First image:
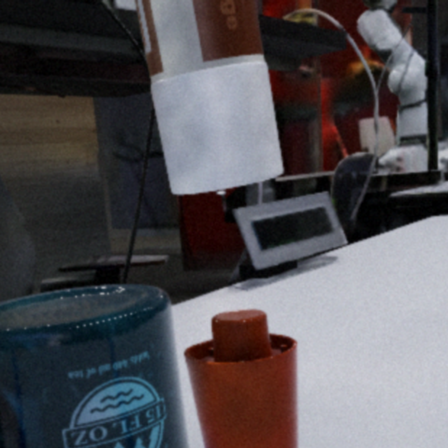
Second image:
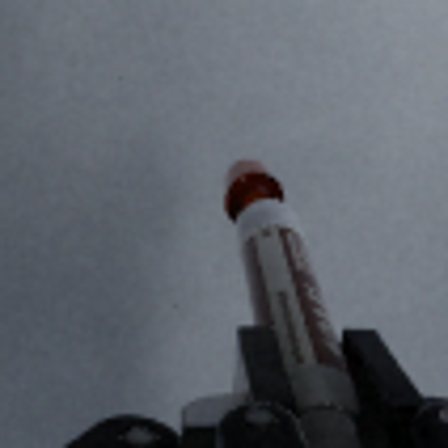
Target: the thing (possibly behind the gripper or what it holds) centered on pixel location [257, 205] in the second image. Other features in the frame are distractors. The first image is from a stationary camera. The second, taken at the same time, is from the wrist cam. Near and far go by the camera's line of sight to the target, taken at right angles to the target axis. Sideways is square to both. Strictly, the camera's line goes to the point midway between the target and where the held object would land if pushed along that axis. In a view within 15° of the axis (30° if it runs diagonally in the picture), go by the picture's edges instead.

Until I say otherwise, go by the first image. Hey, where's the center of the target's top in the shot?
[238, 314]

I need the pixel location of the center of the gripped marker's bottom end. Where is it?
[227, 183]

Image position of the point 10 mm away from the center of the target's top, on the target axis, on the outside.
[232, 253]

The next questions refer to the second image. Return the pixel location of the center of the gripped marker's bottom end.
[266, 227]

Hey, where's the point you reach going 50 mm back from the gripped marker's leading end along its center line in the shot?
[291, 319]

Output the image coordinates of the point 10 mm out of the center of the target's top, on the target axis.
[261, 216]

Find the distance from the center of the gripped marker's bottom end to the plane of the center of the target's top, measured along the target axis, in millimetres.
21.0 mm

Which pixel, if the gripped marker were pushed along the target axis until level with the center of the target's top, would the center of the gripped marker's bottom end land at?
[257, 204]

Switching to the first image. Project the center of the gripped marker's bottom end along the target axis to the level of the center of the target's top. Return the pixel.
[240, 314]

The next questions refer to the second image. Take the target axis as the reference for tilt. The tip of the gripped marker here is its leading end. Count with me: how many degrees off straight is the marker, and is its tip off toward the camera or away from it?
5 degrees, toward the camera.

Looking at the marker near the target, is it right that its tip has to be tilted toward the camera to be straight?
No

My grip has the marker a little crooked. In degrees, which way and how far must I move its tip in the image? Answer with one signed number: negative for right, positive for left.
3°

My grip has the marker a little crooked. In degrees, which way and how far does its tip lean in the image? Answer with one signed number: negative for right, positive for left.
-3°

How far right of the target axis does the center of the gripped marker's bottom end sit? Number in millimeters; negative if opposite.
0.4
